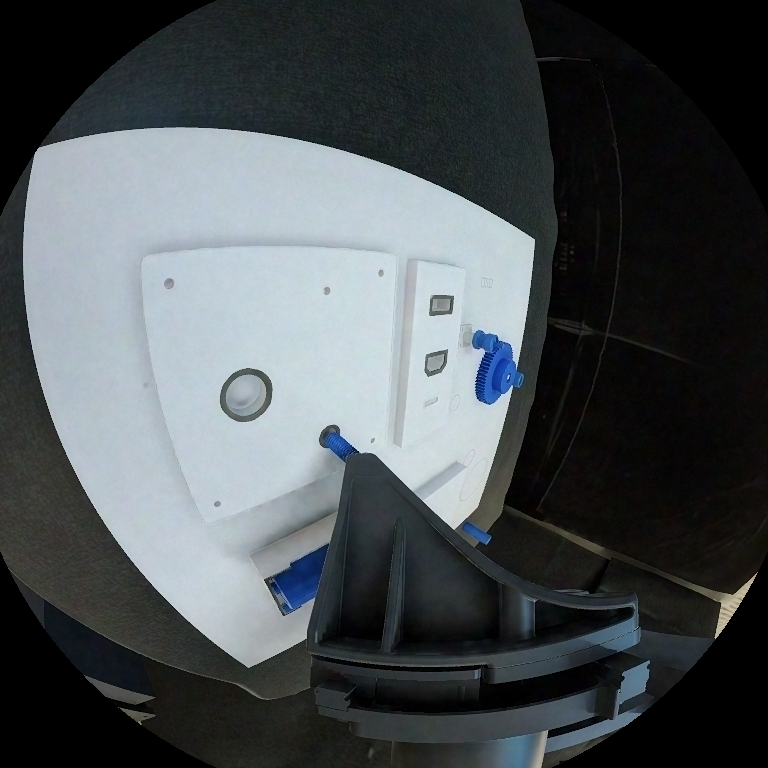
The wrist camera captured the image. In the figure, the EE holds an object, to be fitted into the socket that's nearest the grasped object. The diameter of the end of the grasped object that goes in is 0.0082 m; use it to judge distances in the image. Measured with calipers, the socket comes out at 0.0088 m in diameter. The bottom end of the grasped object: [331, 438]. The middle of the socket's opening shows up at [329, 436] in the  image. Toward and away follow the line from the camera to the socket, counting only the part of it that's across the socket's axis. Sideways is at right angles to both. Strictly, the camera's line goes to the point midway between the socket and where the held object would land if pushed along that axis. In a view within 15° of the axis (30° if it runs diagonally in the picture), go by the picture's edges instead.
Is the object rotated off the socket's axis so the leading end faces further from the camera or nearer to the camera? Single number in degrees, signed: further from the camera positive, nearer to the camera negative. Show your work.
Leading end at [331, 438]
10 mm back along its center line: [344, 450]
If it were straight, that would be at [343, 448]
The difference has a component of 2.5 px further from the camera
At about 1.43 px/mm, that's 2.5 / 1.43 = 1.7 mm
Its back end leans asin(1.7 / 10) = 10° that way, so its leading end points nearer to the camera
Final answer: -10

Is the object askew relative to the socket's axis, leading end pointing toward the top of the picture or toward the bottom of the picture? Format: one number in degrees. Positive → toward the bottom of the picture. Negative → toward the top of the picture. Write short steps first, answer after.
Leading end at [331, 438]
10 mm back along its center line: [344, 450]
If it were straight, that would be at [343, 448]
The difference has a component of 1.1 px toward the bottom of the picture
At about 2.14 px/mm, that's 1.1 / 2.14 = 0.5 mm
Its back end leans asin(0.5 / 10) = 3° that way, so its leading end points toward the top of the picture
Final answer: -3

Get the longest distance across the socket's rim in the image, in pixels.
18

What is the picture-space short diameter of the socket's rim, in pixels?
13

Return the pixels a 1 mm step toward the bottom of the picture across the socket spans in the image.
2.0

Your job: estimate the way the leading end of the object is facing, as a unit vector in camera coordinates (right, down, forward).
[-0.71, -0.45, 0.54]

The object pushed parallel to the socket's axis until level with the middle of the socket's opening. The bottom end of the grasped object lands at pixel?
[329, 437]
